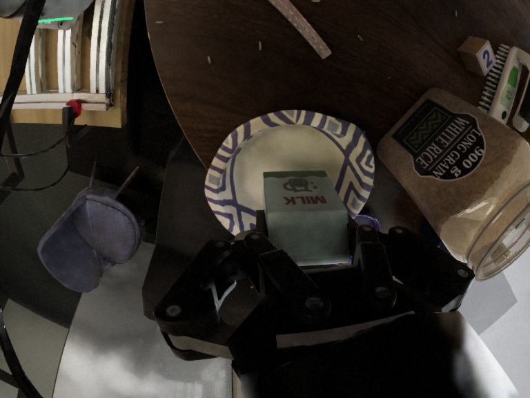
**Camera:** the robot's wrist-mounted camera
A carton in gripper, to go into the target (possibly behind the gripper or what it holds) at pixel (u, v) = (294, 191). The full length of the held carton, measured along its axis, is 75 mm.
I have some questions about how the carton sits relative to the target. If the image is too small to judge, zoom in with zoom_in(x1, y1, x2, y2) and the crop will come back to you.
zoom_in(160, 40, 440, 320)
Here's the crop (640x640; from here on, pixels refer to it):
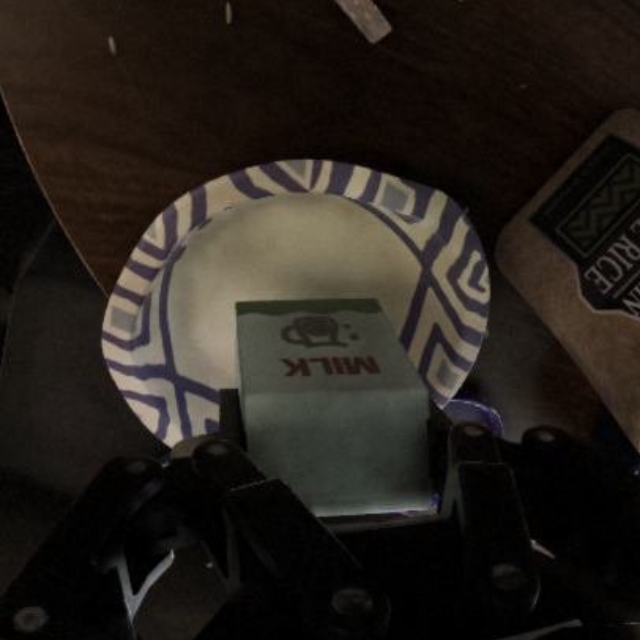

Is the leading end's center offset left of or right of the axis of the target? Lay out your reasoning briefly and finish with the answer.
Leading end at (302, 357), target at (306, 346)
Gap along the axis ≈ 4.6 mm
Pushed straight in, it lands at (300, 349)
Its miss has a component of 6.5 px left
Scale that way ≈ 2.64 px/mm
Offset = 6.5 / 2.64 = 2.5 mm
Answer: Left

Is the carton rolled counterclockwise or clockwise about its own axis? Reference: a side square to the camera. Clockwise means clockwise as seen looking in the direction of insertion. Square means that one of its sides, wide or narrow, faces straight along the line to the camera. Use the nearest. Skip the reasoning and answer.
Clockwise

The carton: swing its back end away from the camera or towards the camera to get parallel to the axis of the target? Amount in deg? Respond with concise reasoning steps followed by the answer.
If it were straight, the carton would be seen about 39° from end-on
It's seen about 35° from end-on
Its back end leans 39 - 35 = 4° towards the camera, so its leading end points away from the camera
Answer: 4 deg away
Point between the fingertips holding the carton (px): (316, 408)
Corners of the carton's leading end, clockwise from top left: (233, 299), (375, 296), (359, 406), (235, 411)
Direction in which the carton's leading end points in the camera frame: [-0.05, -0.56, 0.82]
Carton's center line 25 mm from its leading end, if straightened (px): (313, 402)
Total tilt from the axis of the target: 4 deg
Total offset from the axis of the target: 2.5 mm
